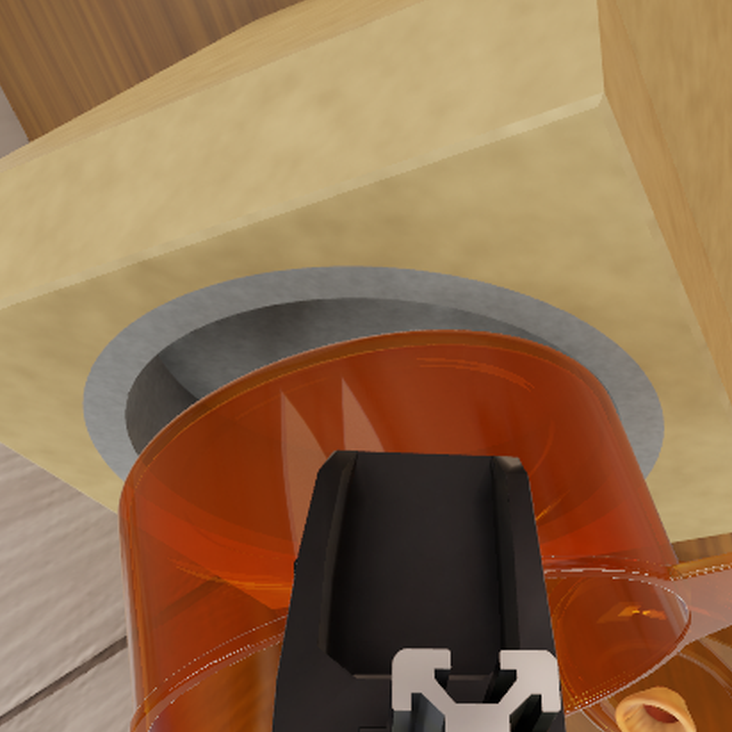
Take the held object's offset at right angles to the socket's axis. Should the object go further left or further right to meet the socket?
right
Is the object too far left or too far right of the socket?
left
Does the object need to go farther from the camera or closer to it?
Farther from the camera, by 12.2 mm.
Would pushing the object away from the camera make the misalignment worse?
No
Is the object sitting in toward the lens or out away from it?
in
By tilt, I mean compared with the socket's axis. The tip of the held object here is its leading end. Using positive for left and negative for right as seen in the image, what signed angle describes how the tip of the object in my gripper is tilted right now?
15°
